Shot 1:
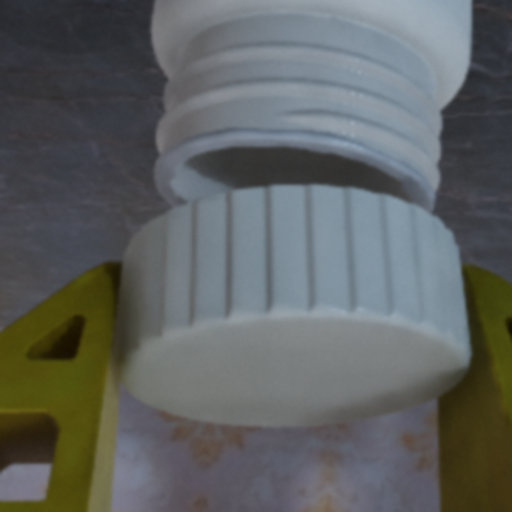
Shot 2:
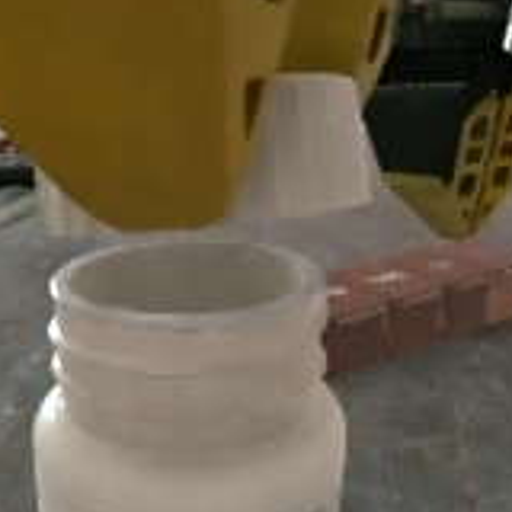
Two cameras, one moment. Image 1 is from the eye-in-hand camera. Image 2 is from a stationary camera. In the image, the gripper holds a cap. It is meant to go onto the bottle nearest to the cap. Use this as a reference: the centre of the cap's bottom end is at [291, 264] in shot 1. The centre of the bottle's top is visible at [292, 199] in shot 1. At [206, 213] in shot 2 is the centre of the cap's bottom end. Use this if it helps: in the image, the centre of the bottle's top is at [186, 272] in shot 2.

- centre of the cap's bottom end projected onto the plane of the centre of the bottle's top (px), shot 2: [208, 272]
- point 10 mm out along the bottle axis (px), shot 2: [183, 196]
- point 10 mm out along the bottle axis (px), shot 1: [283, 274]

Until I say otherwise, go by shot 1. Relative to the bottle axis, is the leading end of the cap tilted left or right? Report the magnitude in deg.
left, 7 deg

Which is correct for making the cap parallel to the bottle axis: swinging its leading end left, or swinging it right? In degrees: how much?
right, 7 deg

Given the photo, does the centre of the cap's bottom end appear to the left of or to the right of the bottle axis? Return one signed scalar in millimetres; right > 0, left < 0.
1

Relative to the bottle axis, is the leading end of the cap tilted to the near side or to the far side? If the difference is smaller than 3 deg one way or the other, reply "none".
far side

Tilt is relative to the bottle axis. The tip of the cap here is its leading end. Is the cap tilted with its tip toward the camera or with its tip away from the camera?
It's tilted 7° with its tip away from the camera.
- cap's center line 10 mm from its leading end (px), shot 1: [293, 340]
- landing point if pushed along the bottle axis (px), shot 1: [298, 207]
